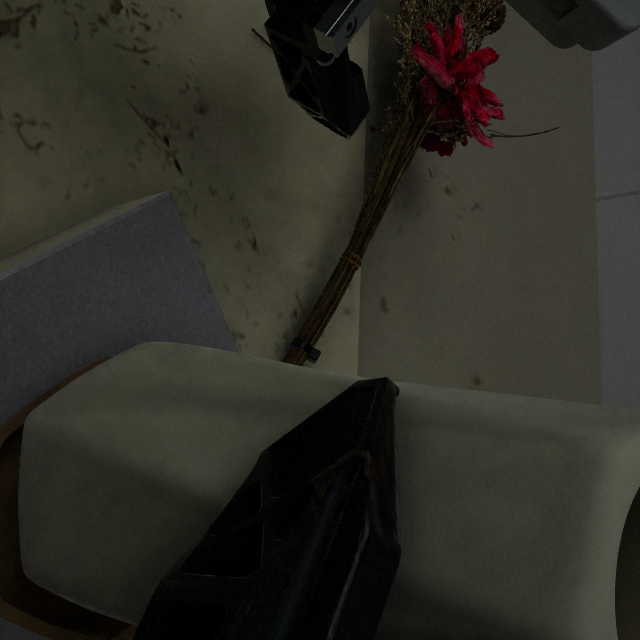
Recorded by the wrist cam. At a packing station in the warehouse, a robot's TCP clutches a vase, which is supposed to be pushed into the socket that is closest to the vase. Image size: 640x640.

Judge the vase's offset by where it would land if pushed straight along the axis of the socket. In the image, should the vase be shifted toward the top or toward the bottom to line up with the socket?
Toward the bottom

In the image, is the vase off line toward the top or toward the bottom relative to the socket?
Toward the top

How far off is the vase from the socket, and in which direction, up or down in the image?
6.7 mm up

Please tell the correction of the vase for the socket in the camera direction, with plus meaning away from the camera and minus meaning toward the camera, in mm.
+4.9 mm

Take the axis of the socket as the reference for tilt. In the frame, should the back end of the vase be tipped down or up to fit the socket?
up

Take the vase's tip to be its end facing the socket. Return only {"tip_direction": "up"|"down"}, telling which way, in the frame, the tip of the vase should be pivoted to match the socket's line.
{"tip_direction": "down"}

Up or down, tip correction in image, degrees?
Down 3°

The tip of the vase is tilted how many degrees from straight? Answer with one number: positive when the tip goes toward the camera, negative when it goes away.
-10°

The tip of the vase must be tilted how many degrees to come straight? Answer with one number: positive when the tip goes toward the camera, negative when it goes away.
+10°

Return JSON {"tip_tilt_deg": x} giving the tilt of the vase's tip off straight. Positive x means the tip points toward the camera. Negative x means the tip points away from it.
{"tip_tilt_deg": -10}
